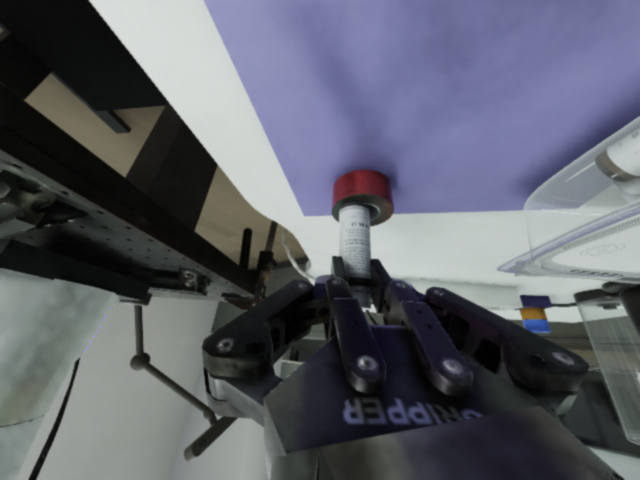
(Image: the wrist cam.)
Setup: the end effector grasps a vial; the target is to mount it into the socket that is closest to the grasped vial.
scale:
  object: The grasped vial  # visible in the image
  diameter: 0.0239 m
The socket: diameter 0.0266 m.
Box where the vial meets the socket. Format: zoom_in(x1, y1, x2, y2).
zoom_in(280, 170, 470, 360)
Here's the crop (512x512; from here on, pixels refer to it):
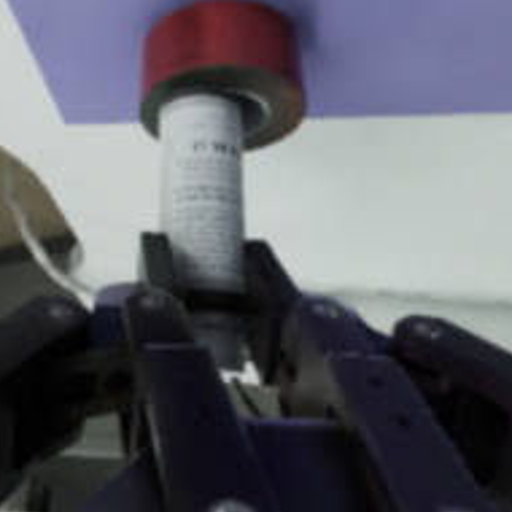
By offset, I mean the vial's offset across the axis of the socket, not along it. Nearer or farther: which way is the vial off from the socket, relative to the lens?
Nearer
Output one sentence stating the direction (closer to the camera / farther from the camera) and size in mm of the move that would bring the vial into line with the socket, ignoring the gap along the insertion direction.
Move it 9.5 mm farther from the camera.
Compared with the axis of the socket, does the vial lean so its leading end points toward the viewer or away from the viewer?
Toward
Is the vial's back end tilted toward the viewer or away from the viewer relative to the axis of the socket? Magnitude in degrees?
3° away
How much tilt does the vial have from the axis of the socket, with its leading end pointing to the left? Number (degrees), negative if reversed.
1
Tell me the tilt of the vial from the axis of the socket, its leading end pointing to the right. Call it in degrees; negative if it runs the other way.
-1
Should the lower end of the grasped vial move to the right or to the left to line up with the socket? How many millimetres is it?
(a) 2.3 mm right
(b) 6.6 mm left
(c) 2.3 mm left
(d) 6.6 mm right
d
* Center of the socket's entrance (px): (221, 116)
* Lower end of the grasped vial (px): (199, 104)
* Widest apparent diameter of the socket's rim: 87 px
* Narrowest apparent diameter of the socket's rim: 45 px
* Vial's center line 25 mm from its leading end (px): (200, 181)
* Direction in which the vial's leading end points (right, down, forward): [0.05, -0.93, 0.37]
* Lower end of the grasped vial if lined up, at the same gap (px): (221, 121)
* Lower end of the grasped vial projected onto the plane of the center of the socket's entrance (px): (199, 99)
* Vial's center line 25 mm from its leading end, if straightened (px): (198, 178)
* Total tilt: 4°
